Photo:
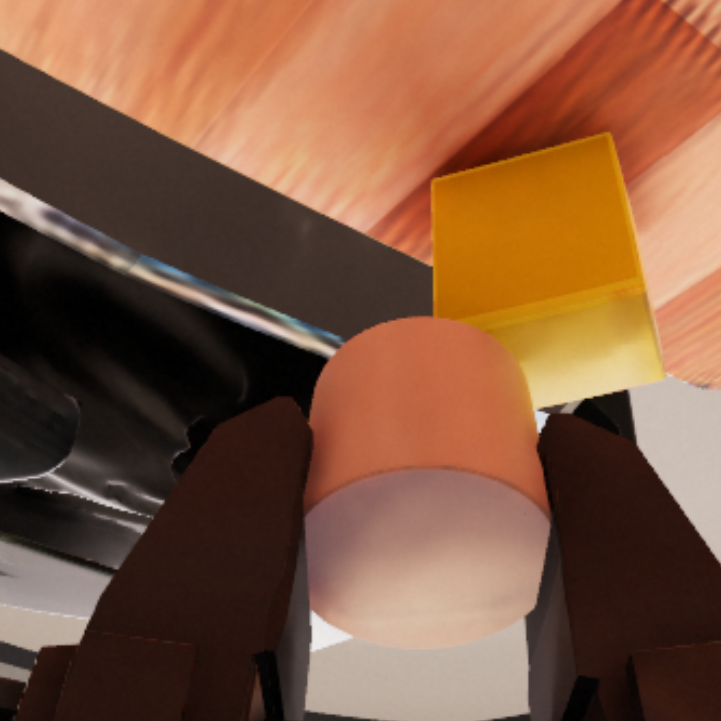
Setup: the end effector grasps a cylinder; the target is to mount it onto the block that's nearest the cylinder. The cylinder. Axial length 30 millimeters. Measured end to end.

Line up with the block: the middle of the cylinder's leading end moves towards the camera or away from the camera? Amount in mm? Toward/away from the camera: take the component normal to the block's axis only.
5.5 mm away
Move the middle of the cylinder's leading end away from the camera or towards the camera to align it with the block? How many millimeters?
5.5 mm away
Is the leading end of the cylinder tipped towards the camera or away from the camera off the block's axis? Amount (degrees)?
26° away
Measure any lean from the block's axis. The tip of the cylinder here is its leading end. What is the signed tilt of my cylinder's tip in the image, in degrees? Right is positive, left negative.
-3°
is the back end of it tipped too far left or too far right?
right
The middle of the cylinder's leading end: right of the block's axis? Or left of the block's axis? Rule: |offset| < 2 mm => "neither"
left
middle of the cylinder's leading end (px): (421, 408)
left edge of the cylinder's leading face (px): (314, 415)
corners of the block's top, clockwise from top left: (431, 335), (645, 285), (668, 382), (487, 421)
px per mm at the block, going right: 6.9
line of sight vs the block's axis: 59°
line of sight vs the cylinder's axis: 36°
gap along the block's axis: 8.8 mm
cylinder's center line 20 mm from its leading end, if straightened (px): (421, 548)
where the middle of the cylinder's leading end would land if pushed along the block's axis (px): (421, 352)
